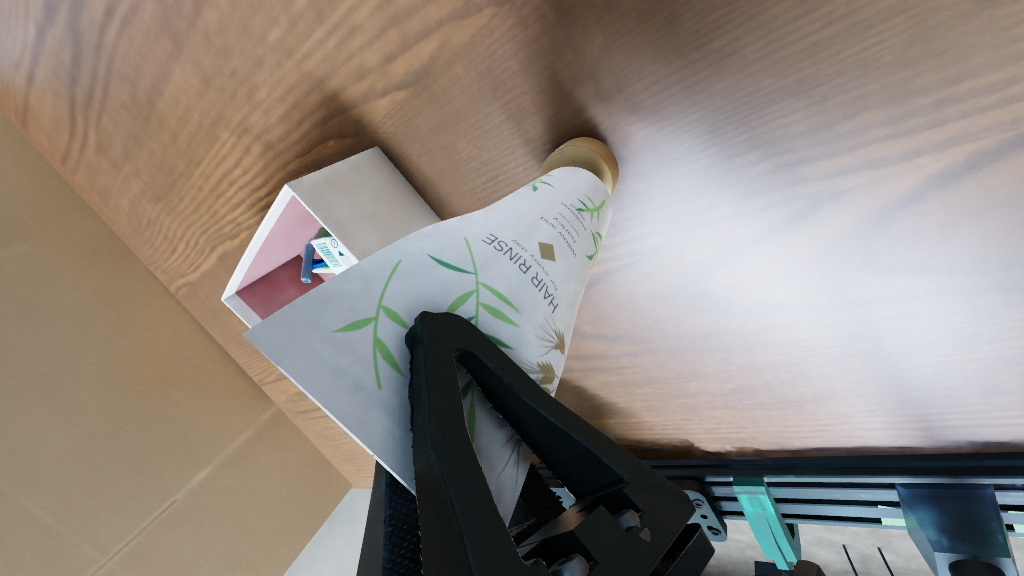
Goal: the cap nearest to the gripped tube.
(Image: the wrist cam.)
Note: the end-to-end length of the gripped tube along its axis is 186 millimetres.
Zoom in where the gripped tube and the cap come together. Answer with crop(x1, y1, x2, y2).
crop(330, 80, 690, 440)
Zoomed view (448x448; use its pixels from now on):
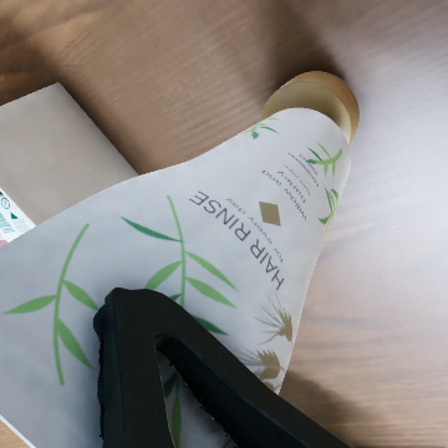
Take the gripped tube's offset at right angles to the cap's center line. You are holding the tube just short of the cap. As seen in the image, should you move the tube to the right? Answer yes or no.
No
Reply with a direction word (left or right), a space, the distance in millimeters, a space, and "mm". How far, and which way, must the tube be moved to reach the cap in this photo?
left 5 mm
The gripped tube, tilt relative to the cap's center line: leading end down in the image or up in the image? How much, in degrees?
down, 5.8°
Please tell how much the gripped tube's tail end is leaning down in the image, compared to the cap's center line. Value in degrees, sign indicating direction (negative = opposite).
-5.8
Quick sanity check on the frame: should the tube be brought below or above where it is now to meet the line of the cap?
Above
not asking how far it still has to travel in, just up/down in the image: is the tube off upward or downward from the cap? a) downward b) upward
a
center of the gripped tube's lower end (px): [299, 159]
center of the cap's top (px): [303, 130]
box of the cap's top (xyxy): [260, 81, 350, 174]
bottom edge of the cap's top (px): [300, 173]
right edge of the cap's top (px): [351, 137]
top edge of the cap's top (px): [308, 82]
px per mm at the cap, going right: 1.9
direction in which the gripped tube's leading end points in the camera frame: [0.35, -0.45, 0.82]
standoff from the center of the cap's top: 22 mm
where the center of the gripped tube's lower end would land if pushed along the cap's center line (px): [311, 143]
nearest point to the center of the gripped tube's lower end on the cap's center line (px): [291, 146]
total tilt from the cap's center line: 6.4°
